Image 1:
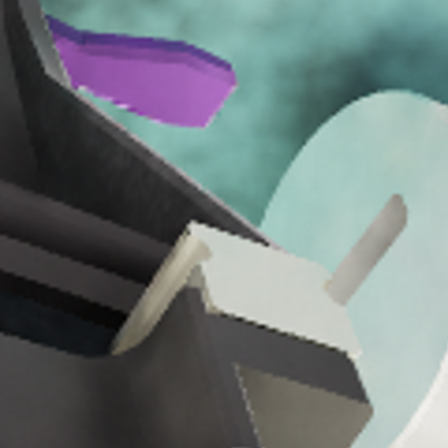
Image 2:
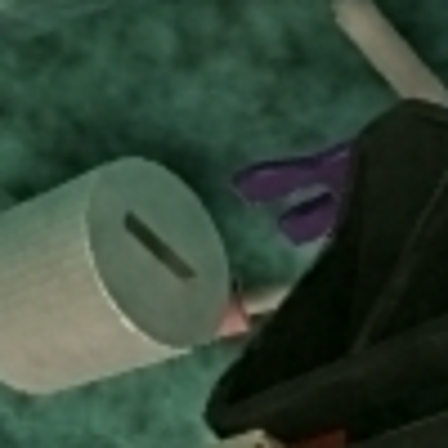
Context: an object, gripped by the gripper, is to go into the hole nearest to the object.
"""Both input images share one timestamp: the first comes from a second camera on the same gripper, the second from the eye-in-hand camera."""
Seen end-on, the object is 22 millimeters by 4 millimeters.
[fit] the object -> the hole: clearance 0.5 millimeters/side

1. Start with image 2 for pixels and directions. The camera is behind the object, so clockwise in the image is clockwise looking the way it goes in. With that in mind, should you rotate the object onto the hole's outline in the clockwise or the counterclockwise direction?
Rotate it in the clockwise direction.

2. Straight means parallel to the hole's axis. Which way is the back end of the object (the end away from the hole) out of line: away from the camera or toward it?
Away from the camera

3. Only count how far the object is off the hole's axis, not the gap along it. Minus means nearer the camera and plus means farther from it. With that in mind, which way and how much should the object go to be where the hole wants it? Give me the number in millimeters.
-7 mm

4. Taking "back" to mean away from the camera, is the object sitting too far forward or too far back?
too far back

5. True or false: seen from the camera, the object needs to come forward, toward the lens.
True
